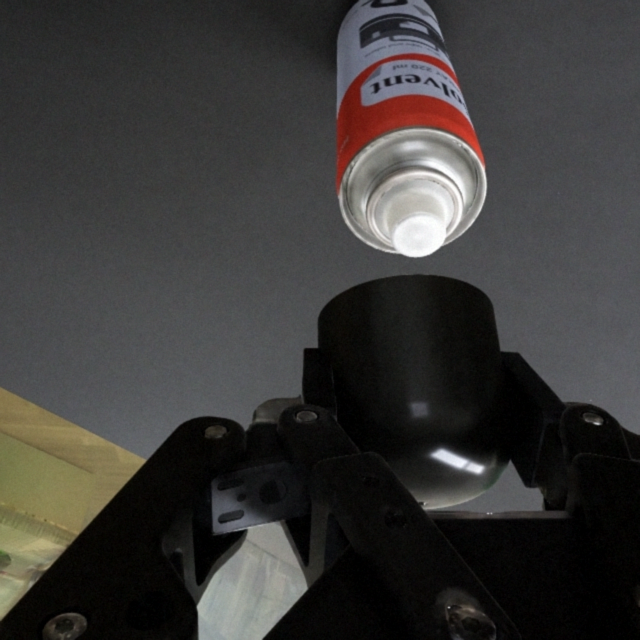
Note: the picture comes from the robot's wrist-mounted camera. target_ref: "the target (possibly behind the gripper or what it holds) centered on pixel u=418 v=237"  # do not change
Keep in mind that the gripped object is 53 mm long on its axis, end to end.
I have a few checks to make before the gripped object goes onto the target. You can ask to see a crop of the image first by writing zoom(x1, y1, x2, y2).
zoom(240, 170, 610, 540)
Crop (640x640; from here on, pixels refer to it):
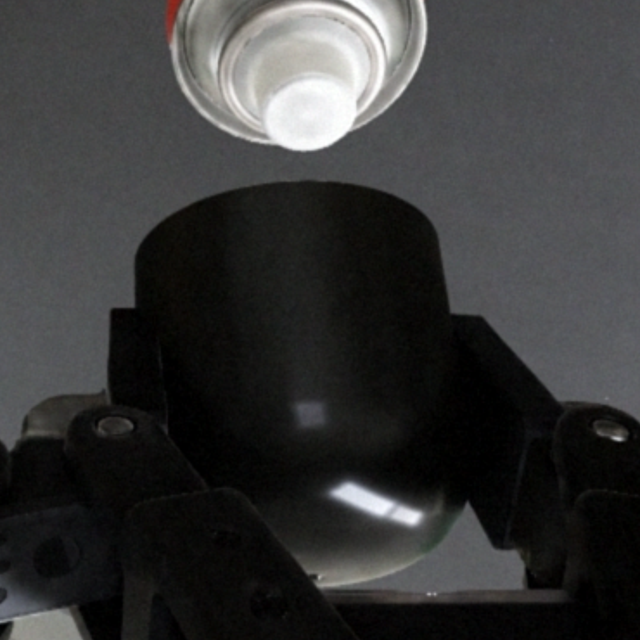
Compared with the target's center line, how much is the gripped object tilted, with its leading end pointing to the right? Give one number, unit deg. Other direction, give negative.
1
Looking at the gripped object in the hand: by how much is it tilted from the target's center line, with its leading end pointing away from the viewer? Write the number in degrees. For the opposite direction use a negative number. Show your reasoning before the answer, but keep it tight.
Leading end at [283, 263]
50 mm back along its center line: [310, 555]
If it were straight, that would be at [312, 520]
The difference has a component of 46.8 px away from the viewer
At about 3.53 px/mm, that's 46.8 / 3.53 = 13.3 mm
Its back end leans asin(13.3 / 50) = 15° that way, so its leading end points toward the viewer
Answer: -15
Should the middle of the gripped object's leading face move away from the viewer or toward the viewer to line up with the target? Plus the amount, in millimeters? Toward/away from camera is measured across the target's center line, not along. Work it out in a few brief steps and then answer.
Leading end at [283, 263], target at [308, 116]
Gap along the axis ≈ 26.2 mm
Pushed straight on, it lands at [273, 165]
Its miss has a component of 43.5 px away from the viewer
Scale that way ≈ 4.16 px/mm
Offset = 43.5 / 4.16 = 10.5 mm
Answer: 10.5 mm toward
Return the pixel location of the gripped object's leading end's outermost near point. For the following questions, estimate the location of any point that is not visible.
[268, 181]
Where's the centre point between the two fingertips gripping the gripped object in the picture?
[286, 354]
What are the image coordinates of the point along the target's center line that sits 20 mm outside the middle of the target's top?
[319, 188]
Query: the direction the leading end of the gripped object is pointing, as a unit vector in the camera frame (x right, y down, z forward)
[-0.01, -0.87, 0.49]
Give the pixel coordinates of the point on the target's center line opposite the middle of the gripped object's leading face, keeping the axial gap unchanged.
[323, 213]
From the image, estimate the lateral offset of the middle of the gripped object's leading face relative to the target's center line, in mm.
13.0
